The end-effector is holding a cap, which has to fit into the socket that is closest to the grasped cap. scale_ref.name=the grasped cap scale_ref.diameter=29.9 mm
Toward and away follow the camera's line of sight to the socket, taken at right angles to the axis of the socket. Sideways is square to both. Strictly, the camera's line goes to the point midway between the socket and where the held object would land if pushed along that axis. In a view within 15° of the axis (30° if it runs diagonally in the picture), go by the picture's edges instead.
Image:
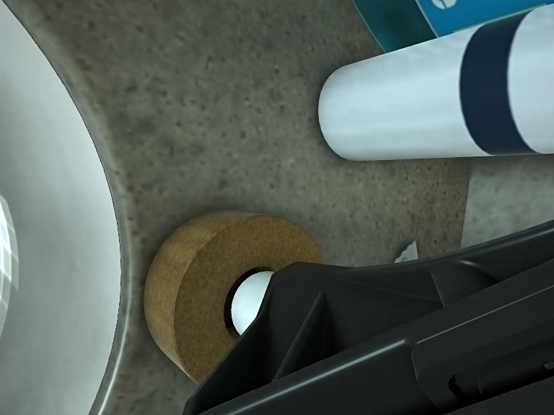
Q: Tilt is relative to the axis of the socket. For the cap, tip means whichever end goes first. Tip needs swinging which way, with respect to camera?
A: Toward the camera.
